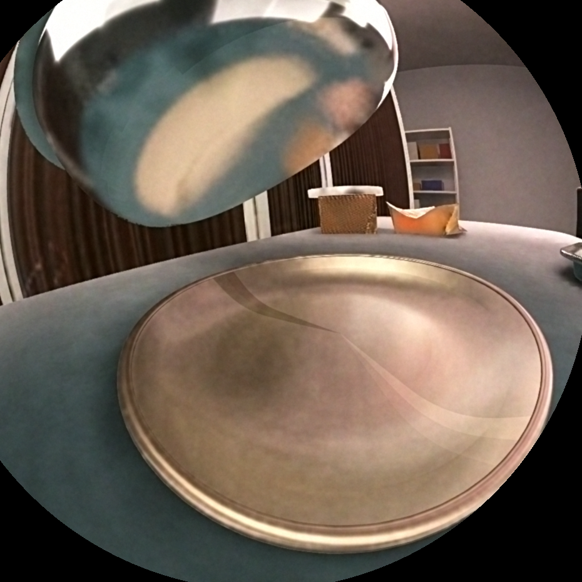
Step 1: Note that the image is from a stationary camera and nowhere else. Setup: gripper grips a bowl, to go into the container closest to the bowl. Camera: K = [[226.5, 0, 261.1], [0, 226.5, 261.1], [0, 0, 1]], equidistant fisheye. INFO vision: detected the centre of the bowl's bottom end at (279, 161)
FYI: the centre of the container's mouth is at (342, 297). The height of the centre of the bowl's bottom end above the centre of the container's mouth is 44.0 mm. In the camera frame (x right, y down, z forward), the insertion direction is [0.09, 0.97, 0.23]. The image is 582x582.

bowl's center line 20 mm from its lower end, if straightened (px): (273, 102)
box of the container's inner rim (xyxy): [129, 254, 541, 522]
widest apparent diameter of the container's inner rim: 412 px
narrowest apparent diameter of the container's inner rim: 266 px
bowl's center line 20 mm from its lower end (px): (246, 113)
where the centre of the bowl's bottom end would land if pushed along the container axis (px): (290, 300)
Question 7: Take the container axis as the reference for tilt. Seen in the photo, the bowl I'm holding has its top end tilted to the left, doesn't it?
Yes
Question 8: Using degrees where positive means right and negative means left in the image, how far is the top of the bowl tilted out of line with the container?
-26°
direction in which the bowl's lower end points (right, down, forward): [0.51, 0.85, 0.09]
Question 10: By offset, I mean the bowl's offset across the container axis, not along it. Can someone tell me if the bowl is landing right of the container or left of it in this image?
It's landing left of it.
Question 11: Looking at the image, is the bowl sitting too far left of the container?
Yes
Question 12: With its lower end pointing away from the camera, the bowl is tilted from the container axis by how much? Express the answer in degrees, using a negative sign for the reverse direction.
-1
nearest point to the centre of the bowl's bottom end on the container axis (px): (336, 157)
